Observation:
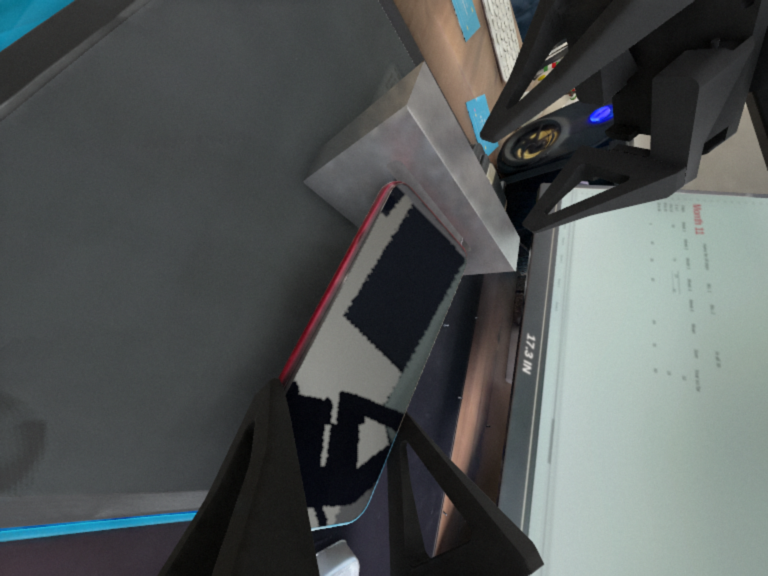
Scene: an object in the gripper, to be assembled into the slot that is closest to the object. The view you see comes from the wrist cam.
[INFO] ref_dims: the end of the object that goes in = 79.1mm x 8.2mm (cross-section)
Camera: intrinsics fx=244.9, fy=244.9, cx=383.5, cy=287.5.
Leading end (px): (436, 219)
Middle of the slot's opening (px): (435, 214)
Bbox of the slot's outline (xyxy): [384, 157, 472, 252]
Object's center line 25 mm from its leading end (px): (419, 257)
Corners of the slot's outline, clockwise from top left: (384, 165), (398, 157), (472, 250), (459, 252)
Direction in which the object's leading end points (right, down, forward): [0.42, -0.89, 0.18]
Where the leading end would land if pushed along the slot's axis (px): (437, 218)
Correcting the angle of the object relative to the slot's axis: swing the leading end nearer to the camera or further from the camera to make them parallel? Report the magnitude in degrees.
7.7° further
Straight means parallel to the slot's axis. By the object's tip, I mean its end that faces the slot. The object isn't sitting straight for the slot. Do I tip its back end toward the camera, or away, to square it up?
Toward
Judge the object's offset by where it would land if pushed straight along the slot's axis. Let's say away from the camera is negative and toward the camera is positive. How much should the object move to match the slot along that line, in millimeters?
+2 mm
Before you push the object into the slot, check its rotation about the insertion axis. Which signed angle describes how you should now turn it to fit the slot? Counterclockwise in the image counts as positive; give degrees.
-1.6°
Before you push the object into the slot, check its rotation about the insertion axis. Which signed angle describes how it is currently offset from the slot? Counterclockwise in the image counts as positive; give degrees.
+1.6°
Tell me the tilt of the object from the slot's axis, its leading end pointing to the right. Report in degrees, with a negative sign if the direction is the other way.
8.4
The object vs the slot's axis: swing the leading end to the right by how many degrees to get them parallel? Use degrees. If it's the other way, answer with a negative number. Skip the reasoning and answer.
-8.4
